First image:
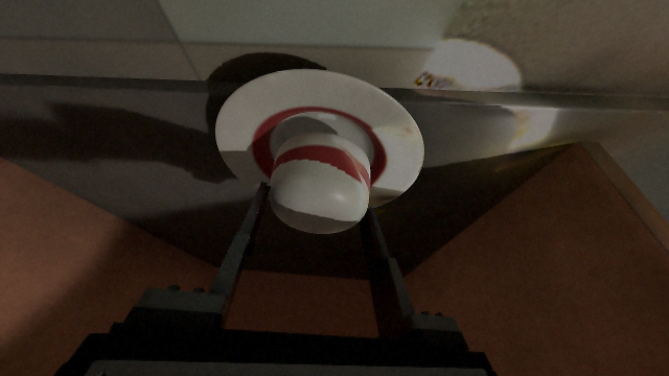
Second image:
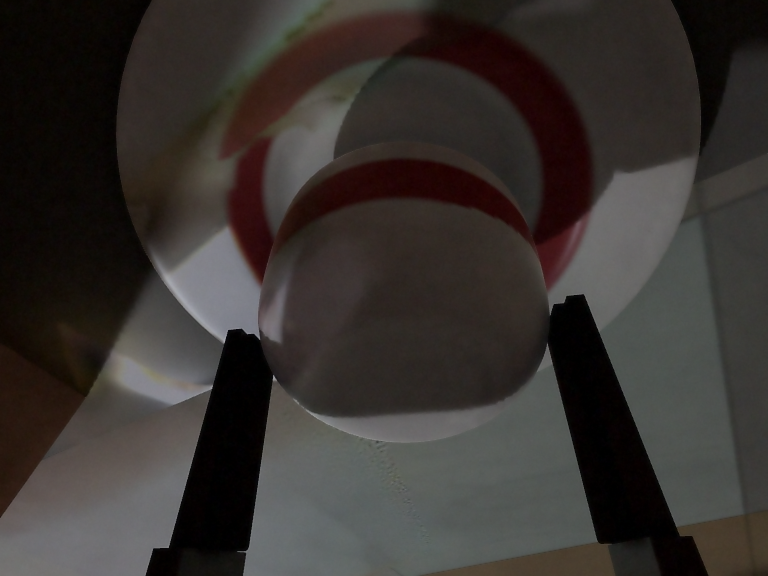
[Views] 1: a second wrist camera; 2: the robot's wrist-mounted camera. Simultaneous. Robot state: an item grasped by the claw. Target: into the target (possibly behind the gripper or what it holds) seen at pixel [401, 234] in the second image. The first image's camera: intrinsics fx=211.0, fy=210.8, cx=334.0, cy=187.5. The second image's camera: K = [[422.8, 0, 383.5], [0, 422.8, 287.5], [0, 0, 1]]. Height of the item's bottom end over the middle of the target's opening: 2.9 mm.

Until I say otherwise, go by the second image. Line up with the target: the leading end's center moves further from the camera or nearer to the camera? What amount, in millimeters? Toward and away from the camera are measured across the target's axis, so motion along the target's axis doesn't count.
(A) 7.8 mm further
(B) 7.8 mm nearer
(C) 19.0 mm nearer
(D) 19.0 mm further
B
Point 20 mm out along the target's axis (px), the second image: [402, 271]
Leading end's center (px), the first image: [323, 167]
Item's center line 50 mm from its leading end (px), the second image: [401, 385]
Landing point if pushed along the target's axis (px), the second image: [402, 255]
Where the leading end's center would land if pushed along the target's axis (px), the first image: [323, 164]
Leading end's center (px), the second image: [402, 260]
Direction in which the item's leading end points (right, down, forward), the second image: [0.04, -0.62, 0.78]
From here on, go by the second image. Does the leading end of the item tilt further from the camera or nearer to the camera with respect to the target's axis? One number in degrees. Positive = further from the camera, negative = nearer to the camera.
-1
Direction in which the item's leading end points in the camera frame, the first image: [0.06, -0.83, 0.56]
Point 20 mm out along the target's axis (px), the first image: [316, 188]
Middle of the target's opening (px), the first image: [319, 169]
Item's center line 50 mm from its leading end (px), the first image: [316, 222]
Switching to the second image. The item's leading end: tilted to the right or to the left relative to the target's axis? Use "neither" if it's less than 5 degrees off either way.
neither
